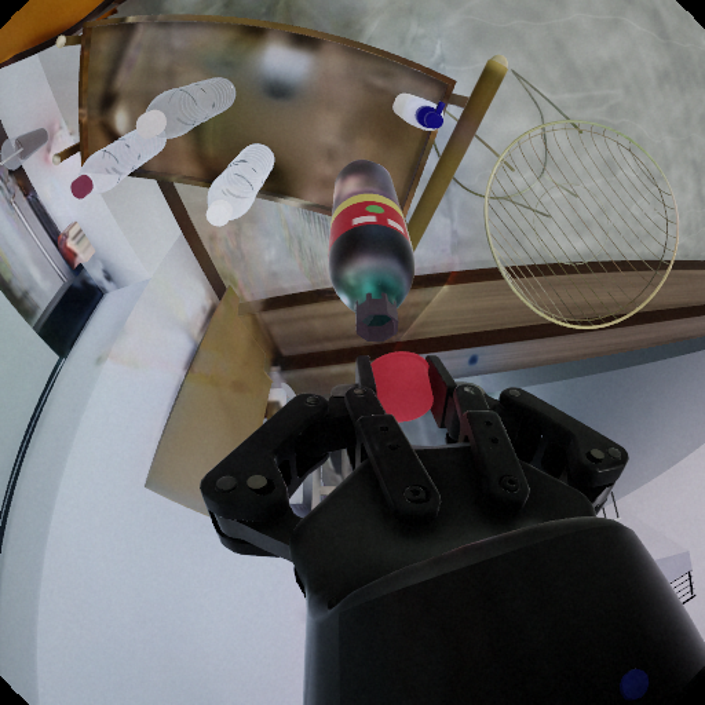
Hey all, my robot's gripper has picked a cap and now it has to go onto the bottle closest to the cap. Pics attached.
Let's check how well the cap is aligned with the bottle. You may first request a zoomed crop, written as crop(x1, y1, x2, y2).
crop(320, 270, 470, 420)
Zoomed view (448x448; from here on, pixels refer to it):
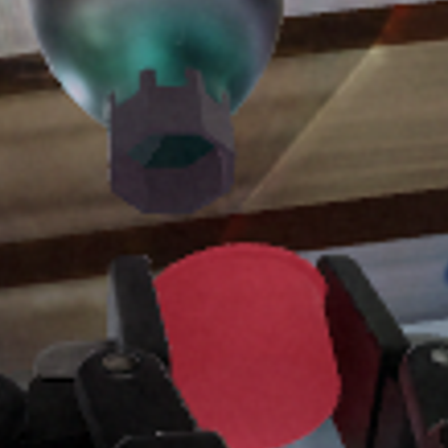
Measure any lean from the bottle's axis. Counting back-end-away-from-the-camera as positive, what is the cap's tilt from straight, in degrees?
-4.2 degrees
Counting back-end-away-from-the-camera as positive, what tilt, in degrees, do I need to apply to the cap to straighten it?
4.2 degrees
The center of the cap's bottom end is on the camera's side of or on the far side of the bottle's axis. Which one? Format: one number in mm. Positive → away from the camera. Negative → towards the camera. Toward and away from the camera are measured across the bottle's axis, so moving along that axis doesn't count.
-0.5
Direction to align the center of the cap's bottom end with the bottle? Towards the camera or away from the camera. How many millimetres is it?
0.5 mm away
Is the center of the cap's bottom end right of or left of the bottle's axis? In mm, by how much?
8.5 mm right
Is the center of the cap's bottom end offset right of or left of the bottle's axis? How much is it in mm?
8.5 mm right
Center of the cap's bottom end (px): (233, 308)
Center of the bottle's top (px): (171, 173)
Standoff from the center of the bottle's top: 33.7 mm
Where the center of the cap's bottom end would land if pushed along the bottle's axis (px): (215, 166)
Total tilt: 4.3°
